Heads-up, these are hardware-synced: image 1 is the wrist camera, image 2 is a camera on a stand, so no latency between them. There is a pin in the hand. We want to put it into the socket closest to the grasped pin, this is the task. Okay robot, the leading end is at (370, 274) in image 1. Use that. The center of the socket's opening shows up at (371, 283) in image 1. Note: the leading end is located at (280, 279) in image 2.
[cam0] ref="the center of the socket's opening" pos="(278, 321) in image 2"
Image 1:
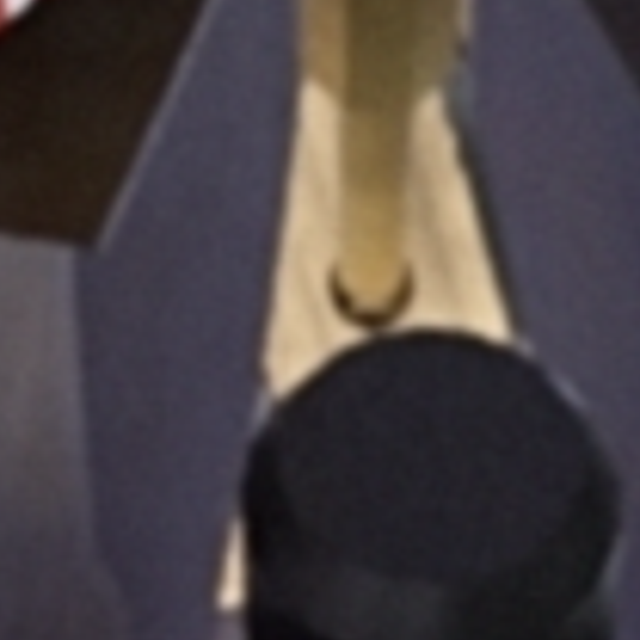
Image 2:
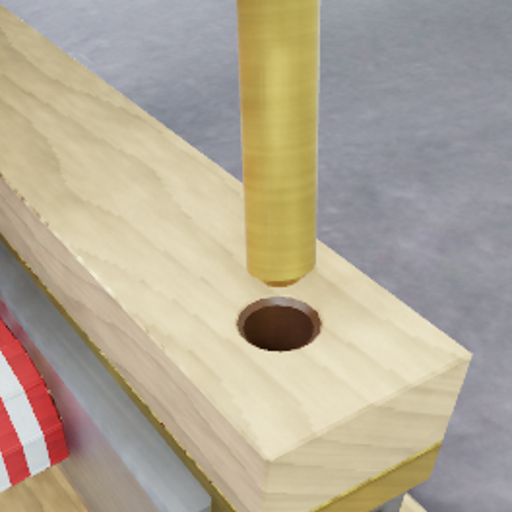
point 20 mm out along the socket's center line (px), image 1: (372, 247)
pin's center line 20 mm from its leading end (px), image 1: (373, 175)
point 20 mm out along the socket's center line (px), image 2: (297, 132)
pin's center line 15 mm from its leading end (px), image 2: (279, 111)
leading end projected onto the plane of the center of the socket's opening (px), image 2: (276, 322)
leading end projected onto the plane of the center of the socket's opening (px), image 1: (369, 283)
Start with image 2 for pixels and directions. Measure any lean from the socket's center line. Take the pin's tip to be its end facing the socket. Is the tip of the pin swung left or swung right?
It's swung right.
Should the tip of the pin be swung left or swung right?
It should be swung left.
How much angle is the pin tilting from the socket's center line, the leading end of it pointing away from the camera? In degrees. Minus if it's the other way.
-12.9
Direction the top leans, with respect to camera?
Away from the camera.
